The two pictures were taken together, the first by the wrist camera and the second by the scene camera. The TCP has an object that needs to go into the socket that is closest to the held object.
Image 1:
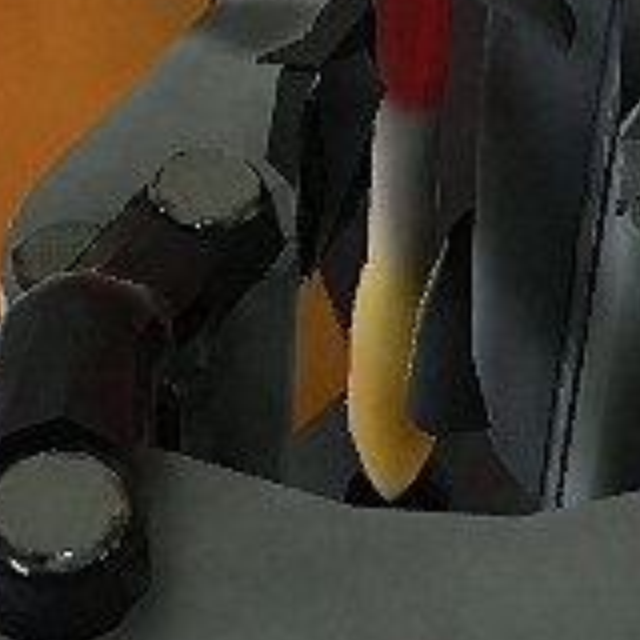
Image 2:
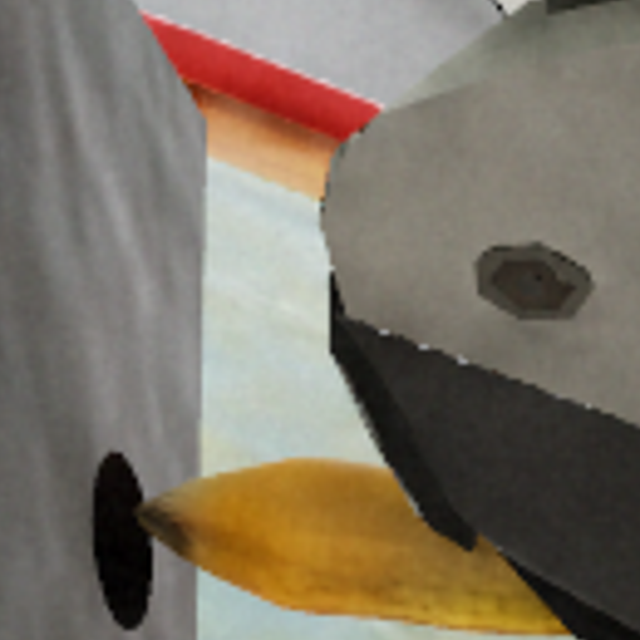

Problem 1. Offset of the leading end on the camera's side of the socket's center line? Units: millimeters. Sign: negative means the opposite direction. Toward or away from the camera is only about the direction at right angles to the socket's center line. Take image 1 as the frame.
1.4
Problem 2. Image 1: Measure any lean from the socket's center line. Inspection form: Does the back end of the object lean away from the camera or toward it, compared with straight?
The back end leans 7° away from the camera.
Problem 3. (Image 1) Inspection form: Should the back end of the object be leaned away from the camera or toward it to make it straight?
The back end should be leaned 7° toward the camera.
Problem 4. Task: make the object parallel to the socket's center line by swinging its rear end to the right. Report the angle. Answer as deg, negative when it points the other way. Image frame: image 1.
-12
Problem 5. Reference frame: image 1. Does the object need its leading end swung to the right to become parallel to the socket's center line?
Yes
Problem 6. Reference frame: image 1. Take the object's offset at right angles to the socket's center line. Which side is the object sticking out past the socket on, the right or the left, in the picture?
left
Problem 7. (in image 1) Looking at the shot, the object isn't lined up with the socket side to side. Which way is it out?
Left
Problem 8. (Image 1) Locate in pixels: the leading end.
(390, 501)
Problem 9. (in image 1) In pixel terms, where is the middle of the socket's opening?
(398, 493)
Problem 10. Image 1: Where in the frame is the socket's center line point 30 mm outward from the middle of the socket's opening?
(353, 292)
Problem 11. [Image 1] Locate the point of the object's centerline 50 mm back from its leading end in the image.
(412, 86)
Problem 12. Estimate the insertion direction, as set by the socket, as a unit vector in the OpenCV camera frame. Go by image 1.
[0.13, 0.73, 0.67]
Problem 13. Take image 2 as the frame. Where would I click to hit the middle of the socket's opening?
(123, 540)
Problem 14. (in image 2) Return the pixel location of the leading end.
(133, 512)
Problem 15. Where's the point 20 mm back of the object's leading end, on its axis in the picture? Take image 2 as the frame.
(439, 553)
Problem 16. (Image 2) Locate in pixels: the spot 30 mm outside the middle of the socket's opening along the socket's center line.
(607, 496)
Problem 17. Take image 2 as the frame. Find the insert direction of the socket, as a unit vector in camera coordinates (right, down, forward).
[-0.91, 0.13, 0.39]
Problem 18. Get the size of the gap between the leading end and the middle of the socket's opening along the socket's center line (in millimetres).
0.8 mm
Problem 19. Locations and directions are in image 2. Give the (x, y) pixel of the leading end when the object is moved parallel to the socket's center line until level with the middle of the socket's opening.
(121, 513)
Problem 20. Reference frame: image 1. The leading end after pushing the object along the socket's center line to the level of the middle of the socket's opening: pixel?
(391, 506)
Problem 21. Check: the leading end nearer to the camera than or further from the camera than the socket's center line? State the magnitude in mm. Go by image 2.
Further, 0.1 mm
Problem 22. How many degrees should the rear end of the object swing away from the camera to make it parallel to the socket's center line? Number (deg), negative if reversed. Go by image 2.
7
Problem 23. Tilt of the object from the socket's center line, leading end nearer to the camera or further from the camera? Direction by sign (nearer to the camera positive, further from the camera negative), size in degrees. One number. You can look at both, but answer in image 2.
-7
